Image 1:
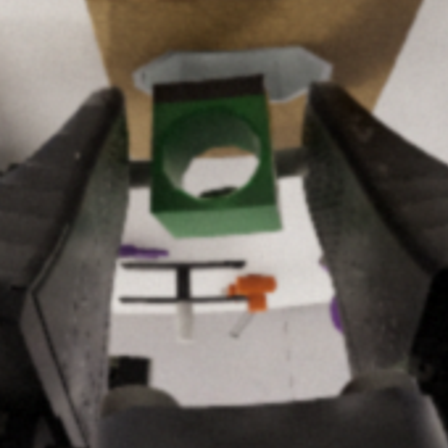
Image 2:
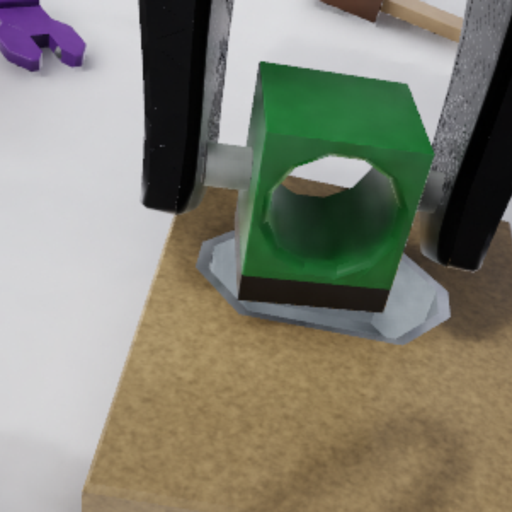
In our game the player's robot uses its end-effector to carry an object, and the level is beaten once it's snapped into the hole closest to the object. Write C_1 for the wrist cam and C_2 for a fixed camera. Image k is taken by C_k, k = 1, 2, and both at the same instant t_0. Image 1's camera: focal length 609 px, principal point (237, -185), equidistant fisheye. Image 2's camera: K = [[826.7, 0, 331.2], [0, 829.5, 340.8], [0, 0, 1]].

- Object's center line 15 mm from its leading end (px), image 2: (325, 184)
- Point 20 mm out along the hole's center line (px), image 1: (239, 167)
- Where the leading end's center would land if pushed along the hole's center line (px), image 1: (214, 85)
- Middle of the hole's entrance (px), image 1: (233, 79)
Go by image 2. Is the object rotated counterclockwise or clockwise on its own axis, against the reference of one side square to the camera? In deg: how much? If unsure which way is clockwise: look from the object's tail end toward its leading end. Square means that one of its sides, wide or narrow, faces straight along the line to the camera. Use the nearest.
13 degrees counterclockwise
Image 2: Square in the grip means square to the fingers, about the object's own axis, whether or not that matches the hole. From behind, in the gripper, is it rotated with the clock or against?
against
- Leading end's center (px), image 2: (305, 266)
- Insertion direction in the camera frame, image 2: [-0.21, 0.72, 0.66]
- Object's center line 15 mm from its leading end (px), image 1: (218, 165)
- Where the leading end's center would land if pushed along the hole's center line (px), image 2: (301, 284)
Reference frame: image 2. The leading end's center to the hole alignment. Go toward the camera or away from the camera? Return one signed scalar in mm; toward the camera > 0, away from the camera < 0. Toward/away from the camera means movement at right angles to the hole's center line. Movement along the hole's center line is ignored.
-3
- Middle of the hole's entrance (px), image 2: (326, 279)
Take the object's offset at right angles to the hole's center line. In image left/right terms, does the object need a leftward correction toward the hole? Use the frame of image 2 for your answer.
No
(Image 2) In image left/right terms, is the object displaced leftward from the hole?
Yes
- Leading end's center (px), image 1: (215, 100)
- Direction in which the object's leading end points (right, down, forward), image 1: [-0.06, -0.59, 0.80]
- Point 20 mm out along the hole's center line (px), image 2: (354, 173)
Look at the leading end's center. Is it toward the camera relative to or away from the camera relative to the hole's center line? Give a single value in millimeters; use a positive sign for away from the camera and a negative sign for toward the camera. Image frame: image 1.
+2
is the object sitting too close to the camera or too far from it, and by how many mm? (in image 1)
too far from the camera, 2 mm
